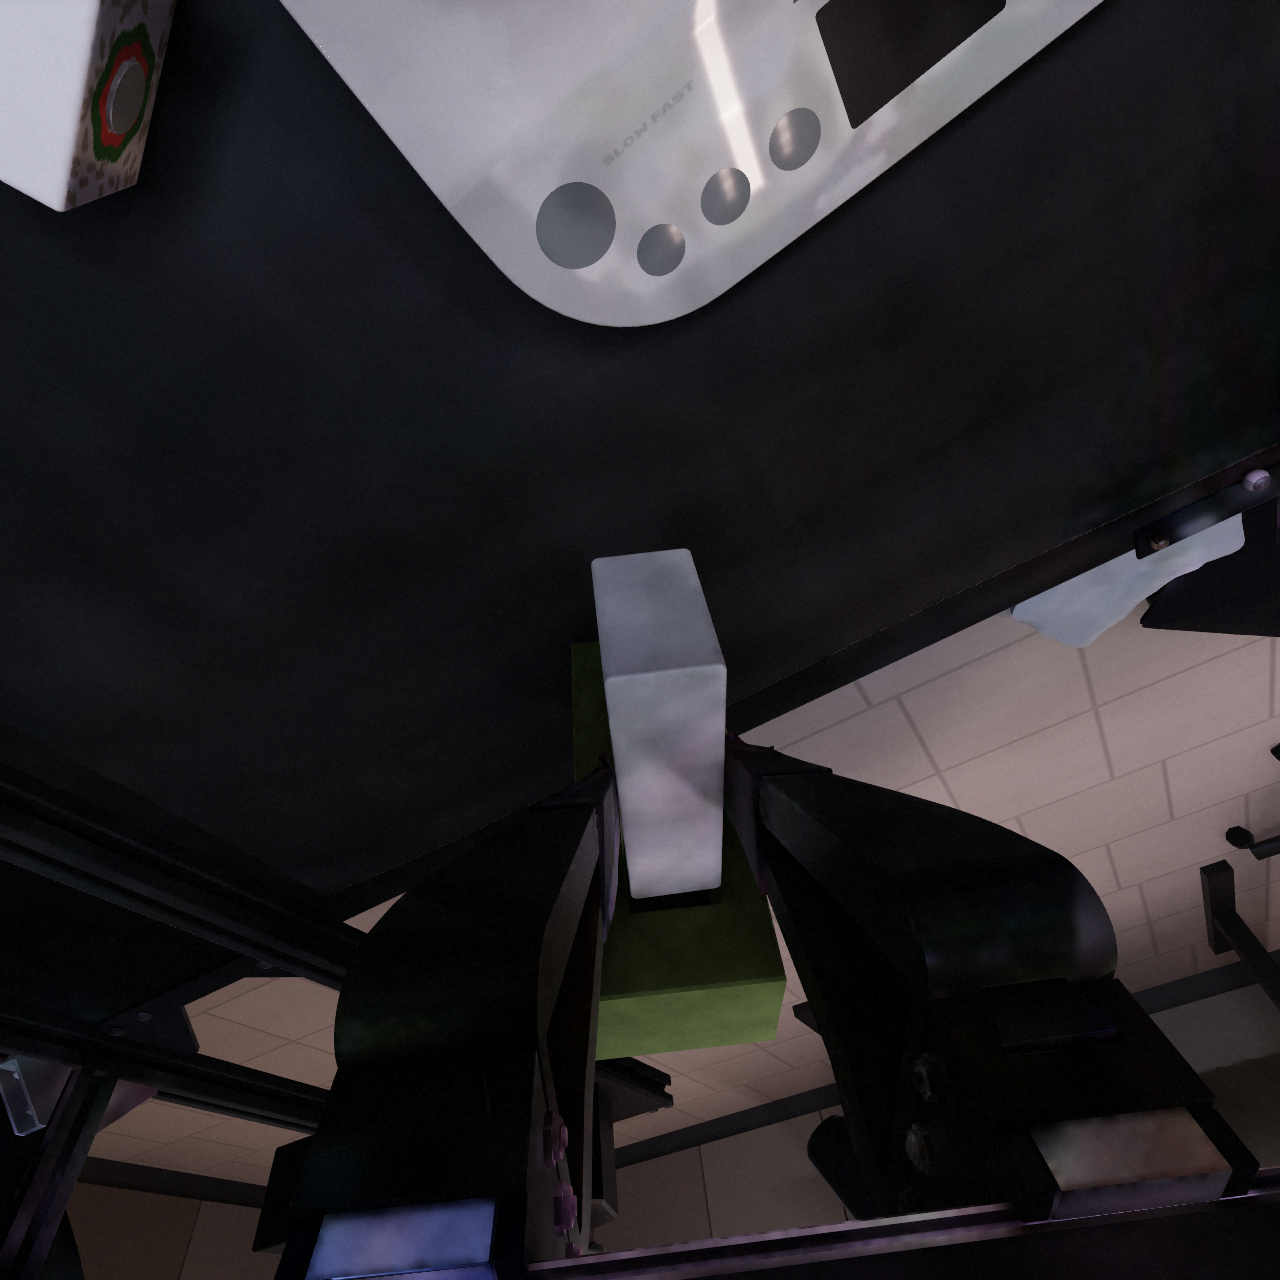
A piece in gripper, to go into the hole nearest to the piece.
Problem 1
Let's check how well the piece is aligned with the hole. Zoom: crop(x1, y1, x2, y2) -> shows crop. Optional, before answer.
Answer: crop(460, 490, 920, 950)
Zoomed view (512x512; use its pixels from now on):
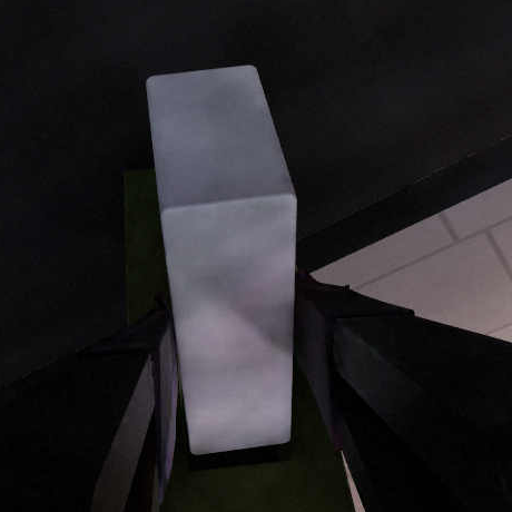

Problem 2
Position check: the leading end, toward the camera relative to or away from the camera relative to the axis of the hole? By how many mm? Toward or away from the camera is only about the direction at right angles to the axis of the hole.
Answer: Away, 2.1 mm

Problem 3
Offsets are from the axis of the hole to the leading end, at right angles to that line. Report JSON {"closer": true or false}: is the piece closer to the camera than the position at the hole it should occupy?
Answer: {"closer": false}

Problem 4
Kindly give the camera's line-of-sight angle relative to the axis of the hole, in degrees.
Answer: 33.1 degrees

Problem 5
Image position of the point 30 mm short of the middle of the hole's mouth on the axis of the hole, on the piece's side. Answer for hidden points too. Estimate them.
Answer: (224, 298)

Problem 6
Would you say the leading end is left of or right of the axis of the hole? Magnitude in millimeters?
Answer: Right, 0.2 mm

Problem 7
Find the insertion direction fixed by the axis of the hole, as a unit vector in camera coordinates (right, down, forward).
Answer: [0.05, 0.75, 0.66]

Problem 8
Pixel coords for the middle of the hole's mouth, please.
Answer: (228, 385)

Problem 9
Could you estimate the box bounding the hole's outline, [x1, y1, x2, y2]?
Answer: [174, 313, 291, 471]

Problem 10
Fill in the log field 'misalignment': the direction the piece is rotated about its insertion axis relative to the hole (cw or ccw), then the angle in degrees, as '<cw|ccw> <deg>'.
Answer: ccw 1.5

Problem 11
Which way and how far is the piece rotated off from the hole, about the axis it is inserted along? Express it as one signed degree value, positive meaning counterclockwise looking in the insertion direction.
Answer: +1.5°

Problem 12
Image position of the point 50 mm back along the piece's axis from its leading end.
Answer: (218, 209)

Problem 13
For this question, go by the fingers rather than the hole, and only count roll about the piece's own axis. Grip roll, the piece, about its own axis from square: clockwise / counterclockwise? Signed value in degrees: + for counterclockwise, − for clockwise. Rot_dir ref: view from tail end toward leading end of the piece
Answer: 1.7

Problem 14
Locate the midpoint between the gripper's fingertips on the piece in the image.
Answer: (228, 304)

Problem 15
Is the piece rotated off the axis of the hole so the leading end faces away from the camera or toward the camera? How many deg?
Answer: Toward, 1.2 degrees

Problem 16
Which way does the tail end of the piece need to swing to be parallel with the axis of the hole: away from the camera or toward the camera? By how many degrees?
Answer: Toward, 1.2 degrees

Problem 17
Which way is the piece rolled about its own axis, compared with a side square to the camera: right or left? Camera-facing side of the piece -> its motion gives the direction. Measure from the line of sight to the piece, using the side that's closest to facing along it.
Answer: Right

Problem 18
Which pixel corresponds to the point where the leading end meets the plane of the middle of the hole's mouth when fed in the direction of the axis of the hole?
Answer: (228, 377)

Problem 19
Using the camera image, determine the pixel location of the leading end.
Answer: (228, 374)

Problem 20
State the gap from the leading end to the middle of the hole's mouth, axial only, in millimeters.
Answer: 1.0 mm

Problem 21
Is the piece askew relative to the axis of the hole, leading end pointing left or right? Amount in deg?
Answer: Right, 0.7 degrees

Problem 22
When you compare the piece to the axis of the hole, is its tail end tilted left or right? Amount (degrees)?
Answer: Left, 0.7 degrees
